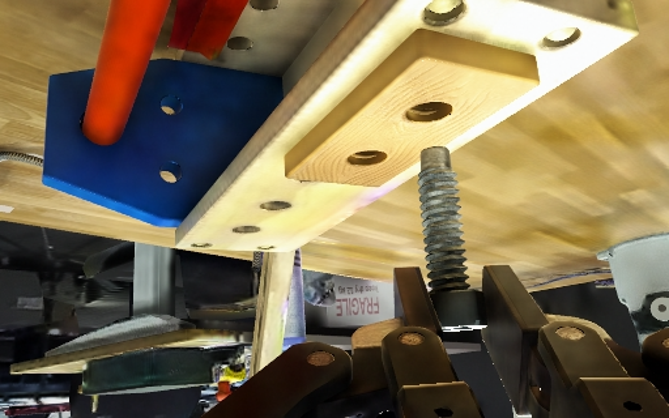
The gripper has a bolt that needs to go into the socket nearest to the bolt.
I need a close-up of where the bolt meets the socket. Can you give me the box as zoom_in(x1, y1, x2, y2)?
zoom_in(300, 40, 580, 320)
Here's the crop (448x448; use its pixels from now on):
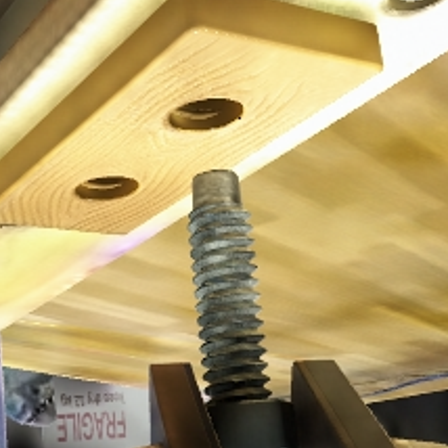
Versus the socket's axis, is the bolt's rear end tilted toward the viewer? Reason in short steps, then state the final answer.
Leading end at (214, 175)
30 mm back along its center line: (231, 339)
If it were straight, that would be at (235, 338)
The difference has a component of 1.2 px away from the viewer
At about 1.25 px/mm, that's 1.2 / 1.25 = 1.0 mm
Its rear end leans asin(1.0 / 30) = 2° that way, so its leading end points toward the viewer
Answer: No
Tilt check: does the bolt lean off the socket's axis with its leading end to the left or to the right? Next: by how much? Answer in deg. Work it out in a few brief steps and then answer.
Leading end at (214, 175)
30 mm back along its center line: (231, 339)
If it were straight, that would be at (235, 338)
The difference has a component of 3.7 px to the left
At about 5.91 px/mm, that's 3.7 / 5.91 = 0.6 mm
Its rear end leans asin(0.6 / 30) = 1° that way, so its leading end points to the right
Answer: 1° right
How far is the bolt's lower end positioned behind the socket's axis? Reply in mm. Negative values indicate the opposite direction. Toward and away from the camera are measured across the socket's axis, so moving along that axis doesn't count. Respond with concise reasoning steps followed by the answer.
Leading end at (214, 175), socket at (206, 116)
Gap along the axis ≈ 10.9 mm
Pushed straight in, it lands at (207, 120)
Its miss has a component of 4.9 px away from the viewer
Scale that way ≈ 2.31 px/mm
Offset = 4.9 / 2.31 = 2.1 mm
Answer: 2.1
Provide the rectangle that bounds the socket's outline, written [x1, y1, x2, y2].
[168, 99, 244, 132]
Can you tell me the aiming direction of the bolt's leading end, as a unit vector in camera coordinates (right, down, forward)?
[-0.06, -0.96, 0.26]
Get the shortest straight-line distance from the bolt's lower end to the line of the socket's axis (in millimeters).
2.1
